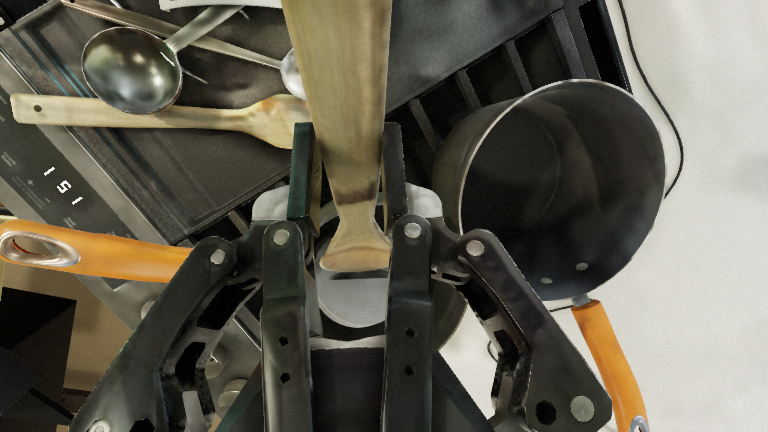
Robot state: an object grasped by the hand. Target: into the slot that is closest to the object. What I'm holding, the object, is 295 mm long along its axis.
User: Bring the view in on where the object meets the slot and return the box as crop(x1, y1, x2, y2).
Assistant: crop(300, 110, 560, 370)
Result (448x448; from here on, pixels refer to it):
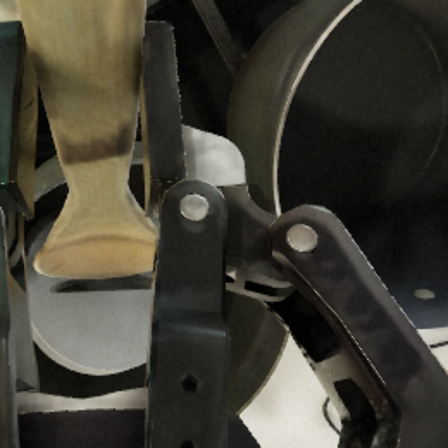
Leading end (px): x=105, y=273
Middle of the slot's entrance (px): x=109, y=282
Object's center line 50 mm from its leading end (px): x=103, y=248
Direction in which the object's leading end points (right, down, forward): [-0.04, 0.37, 0.93]

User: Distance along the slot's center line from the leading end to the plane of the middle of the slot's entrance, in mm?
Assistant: Hard to tell at this size: about 5 to 40 mm. A closer look would settle it.
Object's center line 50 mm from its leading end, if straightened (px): x=124, y=250
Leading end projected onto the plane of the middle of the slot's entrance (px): x=101, y=278

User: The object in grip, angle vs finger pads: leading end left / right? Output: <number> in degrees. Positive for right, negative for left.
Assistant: -1

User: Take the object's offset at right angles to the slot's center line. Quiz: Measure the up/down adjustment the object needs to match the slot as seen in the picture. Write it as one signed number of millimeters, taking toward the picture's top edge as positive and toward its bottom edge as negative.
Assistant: -1.7 mm

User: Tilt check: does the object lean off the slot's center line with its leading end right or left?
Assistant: Right

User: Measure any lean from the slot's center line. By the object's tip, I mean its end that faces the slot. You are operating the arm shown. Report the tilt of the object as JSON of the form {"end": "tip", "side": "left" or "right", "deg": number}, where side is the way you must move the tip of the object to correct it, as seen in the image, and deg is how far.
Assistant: {"end": "tip", "side": "left", "deg": 11}
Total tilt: 11 deg
